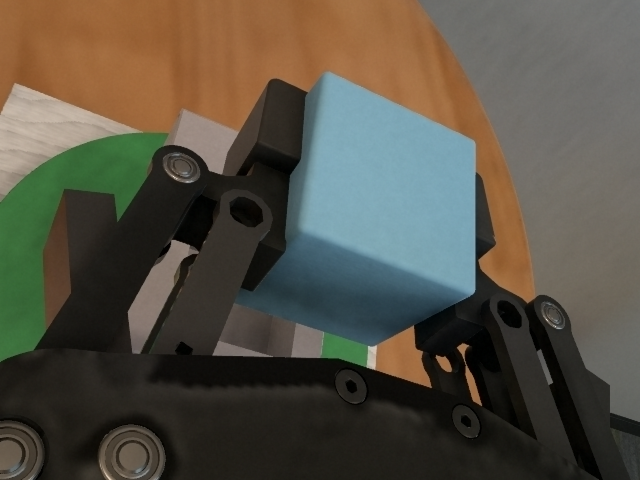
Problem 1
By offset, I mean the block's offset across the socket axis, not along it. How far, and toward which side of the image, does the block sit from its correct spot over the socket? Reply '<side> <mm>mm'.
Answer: left 2.3mm

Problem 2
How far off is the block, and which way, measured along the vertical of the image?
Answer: 10.8 mm toward the bottom
